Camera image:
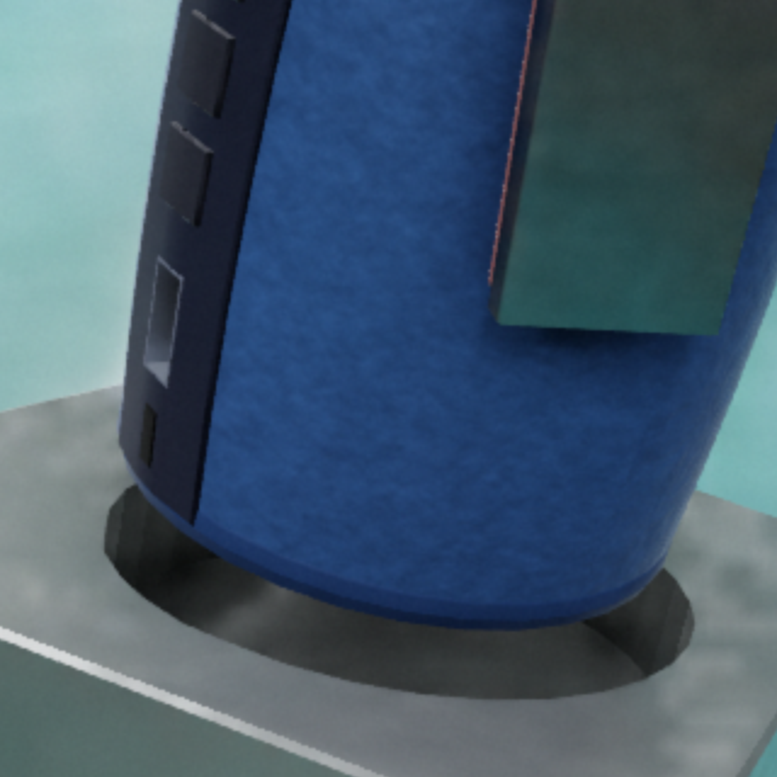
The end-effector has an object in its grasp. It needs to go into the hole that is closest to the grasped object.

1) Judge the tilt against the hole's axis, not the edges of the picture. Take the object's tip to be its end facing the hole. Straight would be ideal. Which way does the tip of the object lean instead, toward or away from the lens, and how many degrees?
Away from the lens, 7.6°
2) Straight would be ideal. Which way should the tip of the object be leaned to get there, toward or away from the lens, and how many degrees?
Toward the lens, 7.6°
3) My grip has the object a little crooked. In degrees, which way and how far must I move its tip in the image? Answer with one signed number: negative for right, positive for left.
-2.9°
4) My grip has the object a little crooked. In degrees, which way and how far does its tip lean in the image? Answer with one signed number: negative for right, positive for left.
2.9°
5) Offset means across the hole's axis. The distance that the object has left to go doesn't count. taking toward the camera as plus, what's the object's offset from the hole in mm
-10.8 mm
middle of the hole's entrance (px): x=416, y=558
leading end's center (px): x=408, y=480
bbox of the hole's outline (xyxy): [103, 452, 694, 699]
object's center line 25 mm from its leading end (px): x=452, y=317
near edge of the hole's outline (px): x=391, y=691
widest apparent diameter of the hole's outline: 597 px
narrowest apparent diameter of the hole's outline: 225 px
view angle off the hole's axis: 67.5 degrees
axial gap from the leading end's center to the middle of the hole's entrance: 0.68 cm
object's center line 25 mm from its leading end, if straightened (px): x=444, y=308
